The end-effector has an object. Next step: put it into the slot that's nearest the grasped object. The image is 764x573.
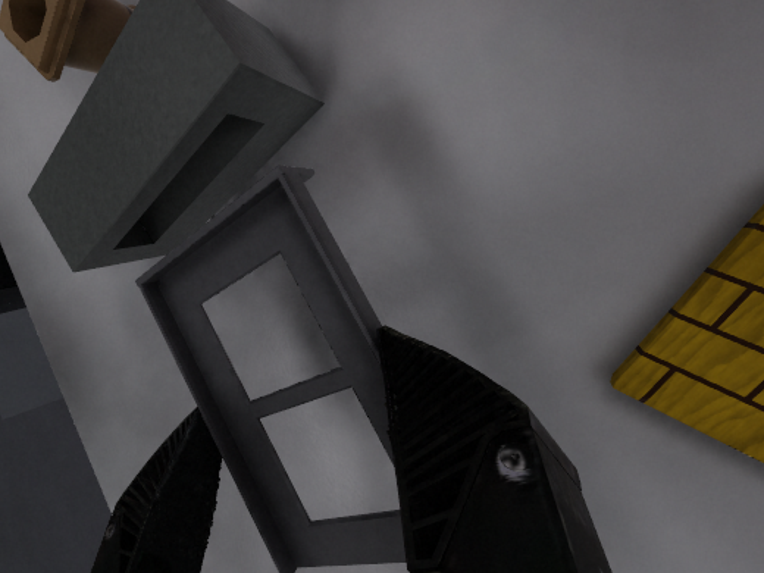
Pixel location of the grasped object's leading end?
(216, 229)

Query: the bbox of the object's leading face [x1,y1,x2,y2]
[134, 164, 312, 280]

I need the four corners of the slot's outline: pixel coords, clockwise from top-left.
(227, 113), (265, 123), (154, 243), (112, 249)

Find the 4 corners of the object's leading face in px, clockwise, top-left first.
(134, 280), (278, 164), (312, 168), (175, 271)

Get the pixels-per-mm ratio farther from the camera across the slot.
1.0

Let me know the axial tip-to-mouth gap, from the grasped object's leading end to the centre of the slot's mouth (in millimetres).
26 mm

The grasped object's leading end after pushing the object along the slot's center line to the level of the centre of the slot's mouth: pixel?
(180, 174)

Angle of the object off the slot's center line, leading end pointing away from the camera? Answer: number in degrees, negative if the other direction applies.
-2.3

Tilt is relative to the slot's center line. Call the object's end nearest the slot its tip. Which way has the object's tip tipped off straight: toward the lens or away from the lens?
Toward the lens, by 2.3°.

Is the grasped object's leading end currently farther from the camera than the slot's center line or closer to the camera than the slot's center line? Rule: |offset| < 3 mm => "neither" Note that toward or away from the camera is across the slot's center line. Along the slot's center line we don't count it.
closer

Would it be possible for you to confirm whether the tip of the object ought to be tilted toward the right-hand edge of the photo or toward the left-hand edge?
It ought to be tilted toward the left-hand edge.

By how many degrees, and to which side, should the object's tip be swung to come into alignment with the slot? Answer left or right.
5.8 degrees, left
